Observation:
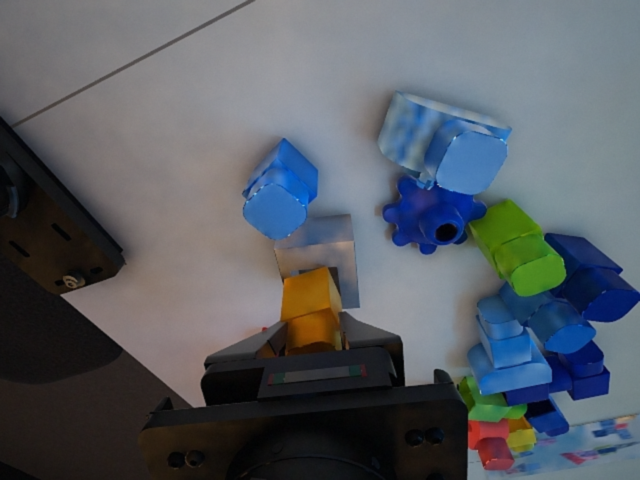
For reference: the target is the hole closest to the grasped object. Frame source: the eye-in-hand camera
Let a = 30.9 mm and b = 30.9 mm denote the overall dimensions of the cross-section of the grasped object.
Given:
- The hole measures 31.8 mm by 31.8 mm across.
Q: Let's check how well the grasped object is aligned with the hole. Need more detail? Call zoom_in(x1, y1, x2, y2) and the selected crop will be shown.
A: zoom_in(250, 220, 410, 380)
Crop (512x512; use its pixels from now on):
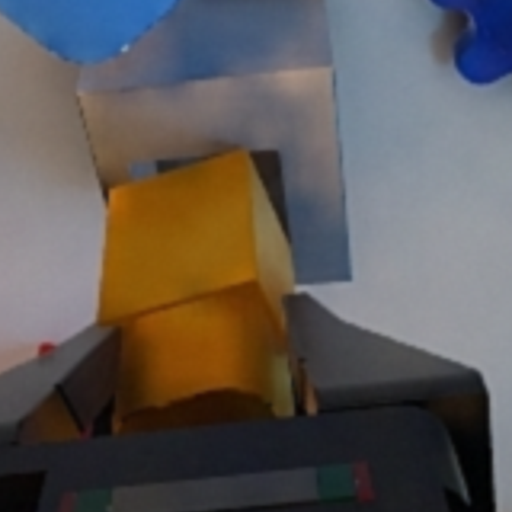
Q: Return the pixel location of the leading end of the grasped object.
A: [202, 220]
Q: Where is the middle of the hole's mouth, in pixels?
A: [213, 212]
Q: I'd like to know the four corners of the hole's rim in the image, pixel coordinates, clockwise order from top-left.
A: [127, 163], [278, 148], [292, 258], [153, 270]
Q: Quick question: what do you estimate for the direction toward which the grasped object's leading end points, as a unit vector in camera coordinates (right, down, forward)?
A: [-0.03, -0.54, 0.84]
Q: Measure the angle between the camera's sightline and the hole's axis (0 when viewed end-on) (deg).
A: 42.7 degrees
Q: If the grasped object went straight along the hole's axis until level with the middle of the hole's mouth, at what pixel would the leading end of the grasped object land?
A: [202, 212]
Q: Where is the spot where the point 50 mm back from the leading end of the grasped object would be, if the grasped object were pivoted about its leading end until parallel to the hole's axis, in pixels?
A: [194, 419]
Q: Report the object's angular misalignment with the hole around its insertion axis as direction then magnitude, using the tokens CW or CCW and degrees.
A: CCW 12.2
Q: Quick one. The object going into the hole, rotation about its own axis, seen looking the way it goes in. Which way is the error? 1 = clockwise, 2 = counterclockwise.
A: 2
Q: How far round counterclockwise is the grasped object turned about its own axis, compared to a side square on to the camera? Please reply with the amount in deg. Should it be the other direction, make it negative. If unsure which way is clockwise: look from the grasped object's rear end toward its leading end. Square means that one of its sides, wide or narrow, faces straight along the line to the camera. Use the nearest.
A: 19.4
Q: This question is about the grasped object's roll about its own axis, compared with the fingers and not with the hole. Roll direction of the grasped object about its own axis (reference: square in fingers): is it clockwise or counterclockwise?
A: Counterclockwise
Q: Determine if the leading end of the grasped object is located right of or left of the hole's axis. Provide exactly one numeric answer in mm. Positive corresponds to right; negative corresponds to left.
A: -2.4
